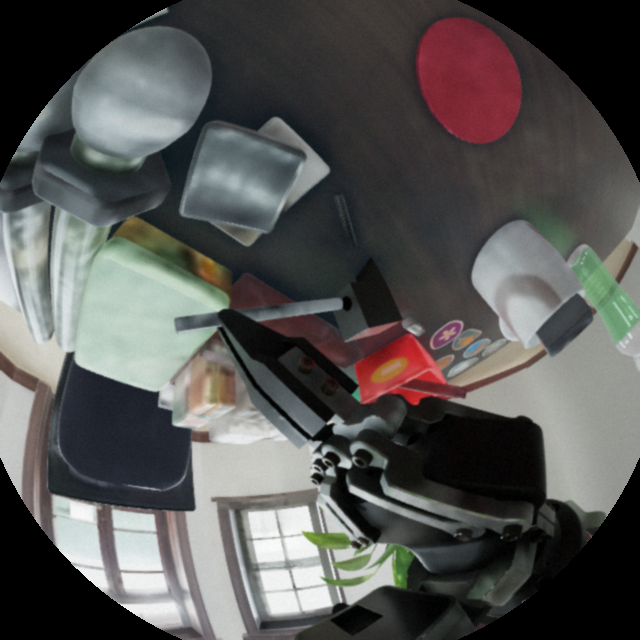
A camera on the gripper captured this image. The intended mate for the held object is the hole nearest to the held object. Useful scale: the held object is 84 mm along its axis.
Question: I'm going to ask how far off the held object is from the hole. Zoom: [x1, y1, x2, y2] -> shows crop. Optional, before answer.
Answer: [300, 260, 400, 360]
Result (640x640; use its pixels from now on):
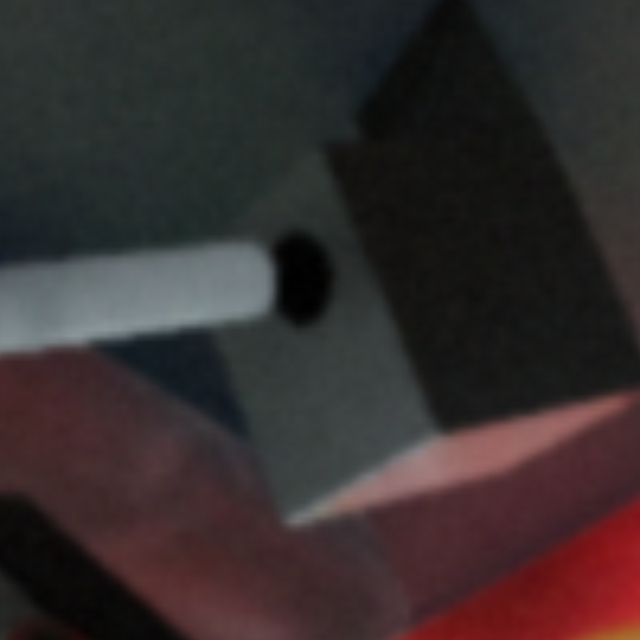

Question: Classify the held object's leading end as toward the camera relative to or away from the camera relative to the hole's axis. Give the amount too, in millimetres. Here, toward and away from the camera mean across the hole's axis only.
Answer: toward, 3.9 mm

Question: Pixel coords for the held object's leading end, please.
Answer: (255, 278)

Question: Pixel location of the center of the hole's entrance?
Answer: (299, 278)

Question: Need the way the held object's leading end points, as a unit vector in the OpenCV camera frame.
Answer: [0.81, -0.13, 0.58]

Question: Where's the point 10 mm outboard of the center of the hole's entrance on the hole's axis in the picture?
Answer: (213, 288)

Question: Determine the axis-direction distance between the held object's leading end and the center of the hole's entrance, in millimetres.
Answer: 8.4 mm

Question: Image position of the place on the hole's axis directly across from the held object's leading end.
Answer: (227, 286)

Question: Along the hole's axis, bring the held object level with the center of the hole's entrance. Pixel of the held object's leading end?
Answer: (327, 270)

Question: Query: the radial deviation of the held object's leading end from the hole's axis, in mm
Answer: 3.9 mm
